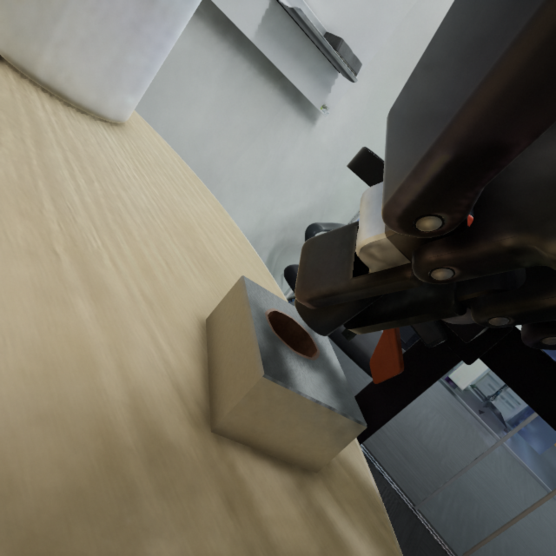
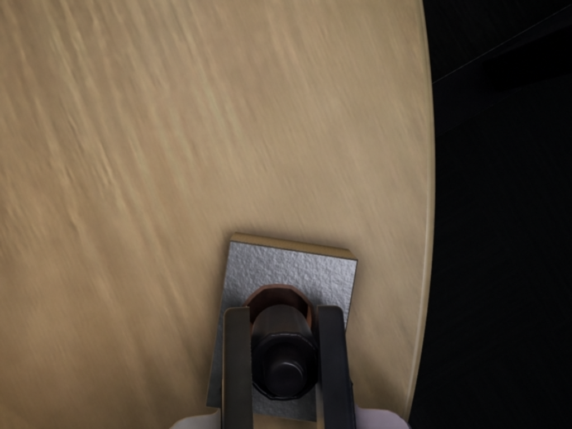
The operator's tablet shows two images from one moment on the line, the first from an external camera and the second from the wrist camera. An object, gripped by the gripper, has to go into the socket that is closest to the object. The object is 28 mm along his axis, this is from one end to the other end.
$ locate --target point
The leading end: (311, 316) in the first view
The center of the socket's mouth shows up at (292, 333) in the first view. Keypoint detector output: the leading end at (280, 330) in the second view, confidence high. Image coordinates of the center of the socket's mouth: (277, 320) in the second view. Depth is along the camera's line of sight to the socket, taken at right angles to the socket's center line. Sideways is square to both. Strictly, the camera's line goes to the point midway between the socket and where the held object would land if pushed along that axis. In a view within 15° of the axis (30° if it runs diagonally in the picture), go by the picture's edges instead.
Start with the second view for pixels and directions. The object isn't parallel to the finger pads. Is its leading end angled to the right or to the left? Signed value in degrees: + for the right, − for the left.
-0.5
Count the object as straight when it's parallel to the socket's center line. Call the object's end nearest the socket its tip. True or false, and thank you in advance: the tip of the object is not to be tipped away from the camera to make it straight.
False
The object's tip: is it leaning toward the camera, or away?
toward
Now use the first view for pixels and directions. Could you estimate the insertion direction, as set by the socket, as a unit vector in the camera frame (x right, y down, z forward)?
[-0.62, 0.73, 0.29]
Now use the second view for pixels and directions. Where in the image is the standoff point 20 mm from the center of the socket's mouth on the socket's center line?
(277, 341)
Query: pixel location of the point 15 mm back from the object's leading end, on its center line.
(283, 353)
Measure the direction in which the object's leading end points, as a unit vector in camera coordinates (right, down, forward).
[-0.06, -0.19, 0.98]
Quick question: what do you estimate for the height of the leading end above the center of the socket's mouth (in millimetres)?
8.4 mm
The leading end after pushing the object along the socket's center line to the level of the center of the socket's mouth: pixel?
(280, 322)
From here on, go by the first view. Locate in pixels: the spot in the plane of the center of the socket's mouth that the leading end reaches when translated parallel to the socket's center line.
(295, 334)
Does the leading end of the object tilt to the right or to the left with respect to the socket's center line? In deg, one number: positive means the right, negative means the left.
-6.0
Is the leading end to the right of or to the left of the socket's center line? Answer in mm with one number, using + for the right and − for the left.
+0.9
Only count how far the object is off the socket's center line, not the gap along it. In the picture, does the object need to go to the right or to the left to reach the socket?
It needs to go to the left.
